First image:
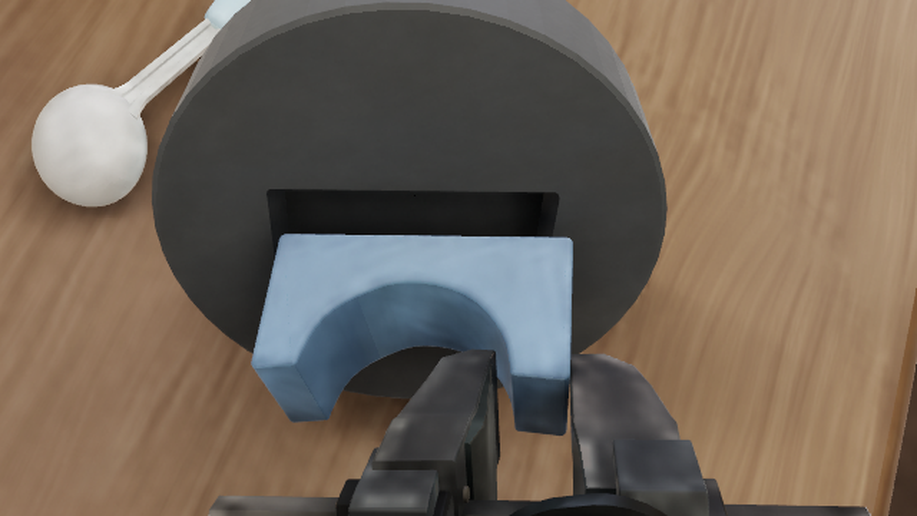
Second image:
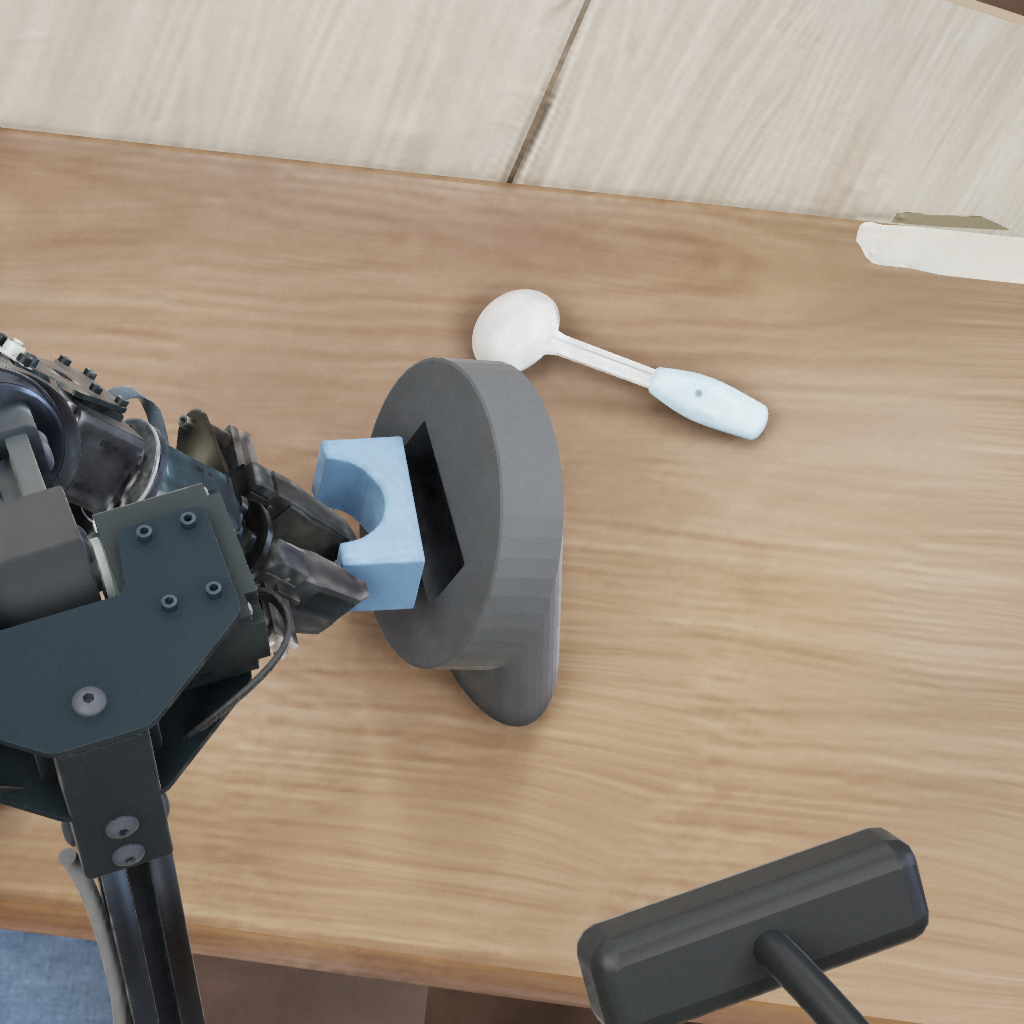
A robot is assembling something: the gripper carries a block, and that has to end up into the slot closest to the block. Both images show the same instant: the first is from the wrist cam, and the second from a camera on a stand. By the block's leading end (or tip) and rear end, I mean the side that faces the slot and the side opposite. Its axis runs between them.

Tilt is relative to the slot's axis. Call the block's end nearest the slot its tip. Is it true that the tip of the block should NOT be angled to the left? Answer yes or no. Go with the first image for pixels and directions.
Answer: no
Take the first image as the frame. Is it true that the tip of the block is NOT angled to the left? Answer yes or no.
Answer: yes
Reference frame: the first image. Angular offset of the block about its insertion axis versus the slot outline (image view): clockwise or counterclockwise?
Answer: counterclockwise
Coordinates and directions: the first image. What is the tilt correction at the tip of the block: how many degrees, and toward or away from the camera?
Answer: 15° away from the camera
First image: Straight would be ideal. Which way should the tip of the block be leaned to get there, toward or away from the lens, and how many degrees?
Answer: Away from the lens, 15°
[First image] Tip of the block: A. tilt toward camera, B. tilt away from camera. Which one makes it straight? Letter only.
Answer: B
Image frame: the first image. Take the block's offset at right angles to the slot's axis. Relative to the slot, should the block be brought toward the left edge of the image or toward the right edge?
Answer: It should be brought toward the left edge.
